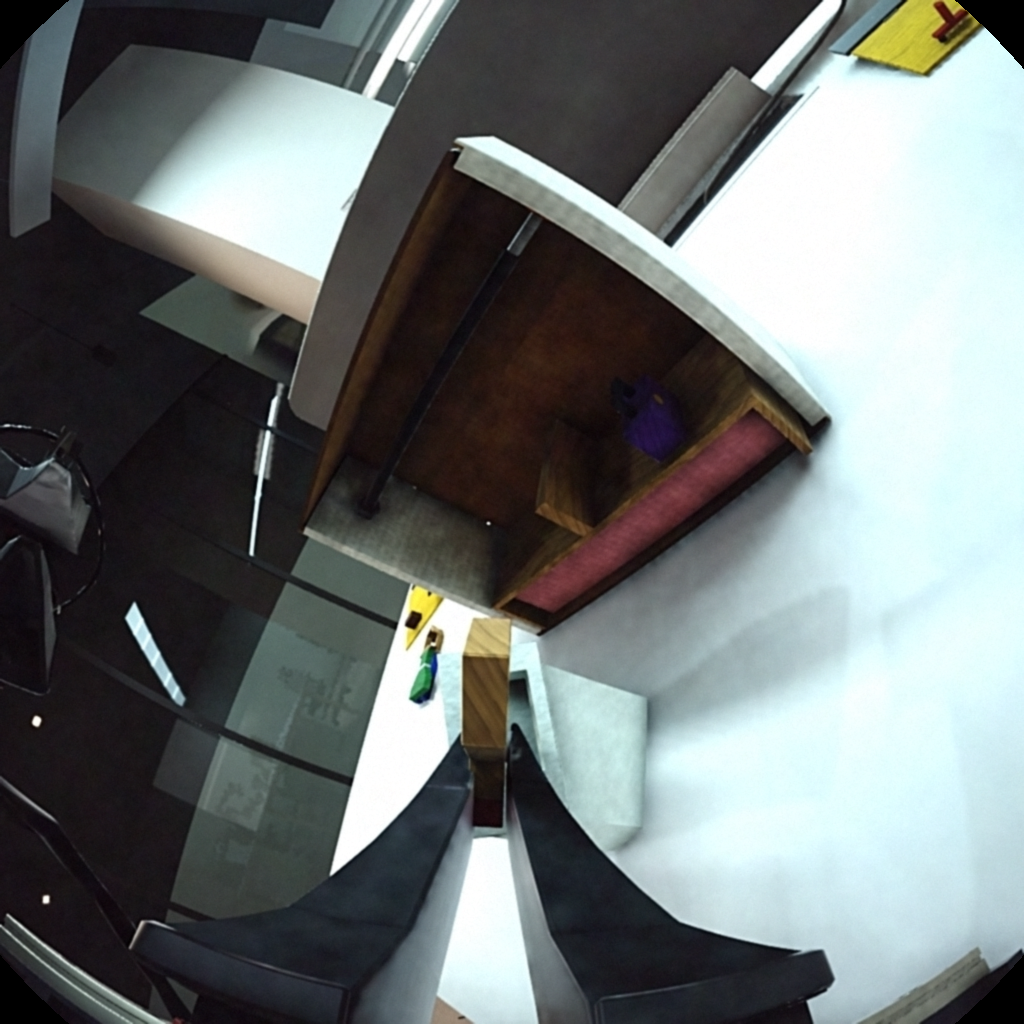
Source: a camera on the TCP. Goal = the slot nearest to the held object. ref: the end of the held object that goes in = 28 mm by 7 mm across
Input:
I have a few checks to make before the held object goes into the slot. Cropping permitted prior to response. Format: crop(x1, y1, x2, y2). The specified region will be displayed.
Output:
crop(330, 540, 620, 830)
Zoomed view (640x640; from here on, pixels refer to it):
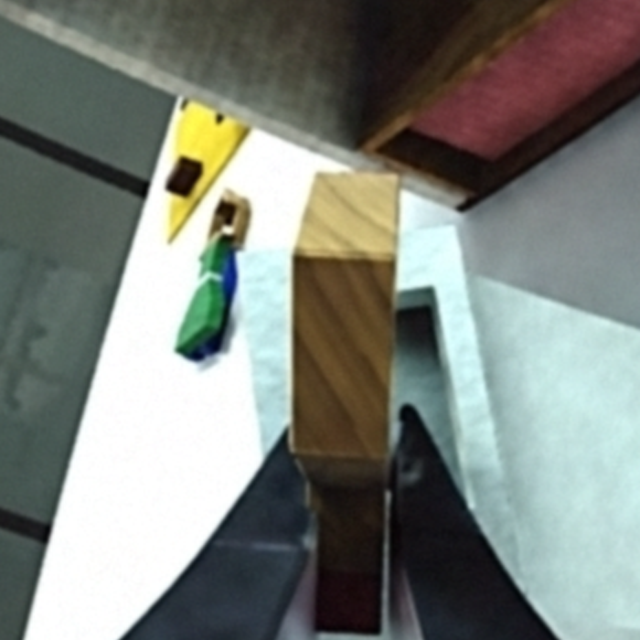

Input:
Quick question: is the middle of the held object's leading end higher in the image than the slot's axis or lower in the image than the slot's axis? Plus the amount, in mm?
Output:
lower, 5.6 mm

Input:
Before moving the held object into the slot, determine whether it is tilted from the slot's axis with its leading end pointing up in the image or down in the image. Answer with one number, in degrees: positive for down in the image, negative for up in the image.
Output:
5

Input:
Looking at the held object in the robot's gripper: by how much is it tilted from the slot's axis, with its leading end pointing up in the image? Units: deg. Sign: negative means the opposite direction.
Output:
-5

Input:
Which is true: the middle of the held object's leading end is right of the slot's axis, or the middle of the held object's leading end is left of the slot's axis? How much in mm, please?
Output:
left, 7.0 mm

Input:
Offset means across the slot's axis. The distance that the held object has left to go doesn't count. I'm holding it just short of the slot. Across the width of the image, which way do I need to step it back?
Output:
To the right.

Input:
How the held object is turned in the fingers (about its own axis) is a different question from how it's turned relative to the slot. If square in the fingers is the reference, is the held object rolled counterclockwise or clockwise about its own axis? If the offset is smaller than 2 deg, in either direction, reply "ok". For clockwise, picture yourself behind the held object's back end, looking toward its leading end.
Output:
ok

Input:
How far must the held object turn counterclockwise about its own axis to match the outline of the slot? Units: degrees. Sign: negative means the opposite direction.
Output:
12

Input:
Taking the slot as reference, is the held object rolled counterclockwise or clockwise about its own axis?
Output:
clockwise
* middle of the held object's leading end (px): x=360, y=430
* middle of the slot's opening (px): x=415, y=401
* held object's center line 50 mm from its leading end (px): x=348, y=310
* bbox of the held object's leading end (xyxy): [324, 321, 394, 544]
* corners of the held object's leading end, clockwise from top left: x=338, y=321, x=394, y=323, x=384, y=544, x=324, y=541
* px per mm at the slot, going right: 7.5
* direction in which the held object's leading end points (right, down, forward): [-0.02, 0.62, 0.79]

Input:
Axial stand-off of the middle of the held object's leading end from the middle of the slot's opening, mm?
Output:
Can't tell exactly from nearly end-on: about 11 to 26 mm. A side view would settle it.
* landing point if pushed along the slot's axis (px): x=362, y=441
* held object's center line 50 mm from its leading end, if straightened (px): x=347, y=362
